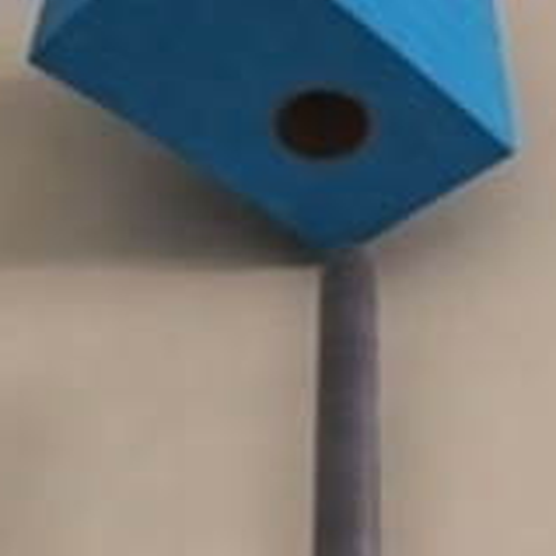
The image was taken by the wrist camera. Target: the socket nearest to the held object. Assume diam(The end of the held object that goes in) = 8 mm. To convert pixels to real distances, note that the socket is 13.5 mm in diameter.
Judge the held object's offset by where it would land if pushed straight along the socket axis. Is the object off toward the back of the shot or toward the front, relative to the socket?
Toward the back
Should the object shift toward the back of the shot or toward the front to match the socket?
Toward the front
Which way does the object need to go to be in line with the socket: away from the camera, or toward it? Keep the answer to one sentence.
It needs to go toward the camera.
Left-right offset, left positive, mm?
-3.7 mm
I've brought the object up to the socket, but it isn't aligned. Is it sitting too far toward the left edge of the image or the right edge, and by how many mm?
The right edge, 3.7 mm
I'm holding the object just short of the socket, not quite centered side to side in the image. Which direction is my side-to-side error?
Rightward.
